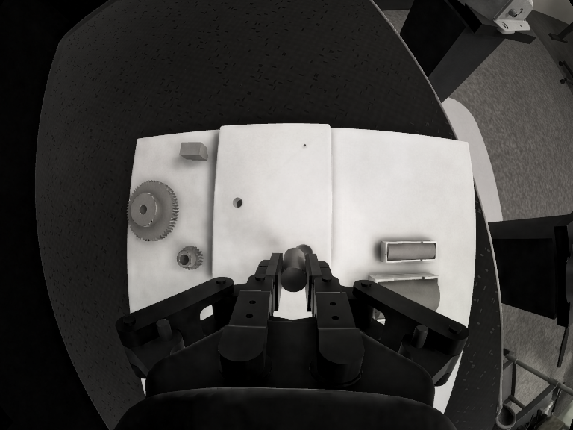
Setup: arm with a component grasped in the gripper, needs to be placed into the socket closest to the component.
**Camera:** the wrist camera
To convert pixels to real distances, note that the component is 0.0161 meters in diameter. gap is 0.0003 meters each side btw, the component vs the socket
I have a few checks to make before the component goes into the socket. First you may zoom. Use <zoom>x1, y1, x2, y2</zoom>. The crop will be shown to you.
<zoom>250, 220, 350, 320</zoom>
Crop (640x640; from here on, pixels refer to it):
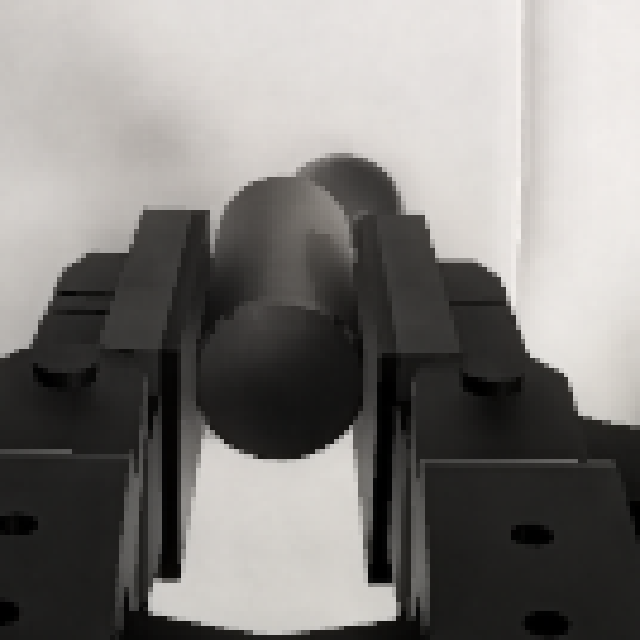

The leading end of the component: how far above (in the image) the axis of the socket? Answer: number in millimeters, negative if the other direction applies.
-1.1

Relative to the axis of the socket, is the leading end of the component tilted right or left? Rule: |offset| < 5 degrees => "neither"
neither

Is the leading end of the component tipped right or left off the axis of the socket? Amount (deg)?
Left, 1 degree

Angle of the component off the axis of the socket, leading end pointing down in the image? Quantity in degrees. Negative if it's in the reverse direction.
-10

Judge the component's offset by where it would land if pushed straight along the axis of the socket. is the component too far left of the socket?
yes

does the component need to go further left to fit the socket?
no
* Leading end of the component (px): [283, 239]
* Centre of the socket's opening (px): [339, 217]
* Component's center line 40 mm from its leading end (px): [280, 348]
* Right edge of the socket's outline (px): [403, 216]
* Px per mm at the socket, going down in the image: 7.5
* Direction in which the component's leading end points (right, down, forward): [0.04, -0.09, 0.99]

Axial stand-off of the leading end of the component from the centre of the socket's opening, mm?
Hard to tell from nearly end-on: about 11 to 33 mm. A look from the side would settle it.
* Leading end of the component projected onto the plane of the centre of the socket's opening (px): [287, 225]
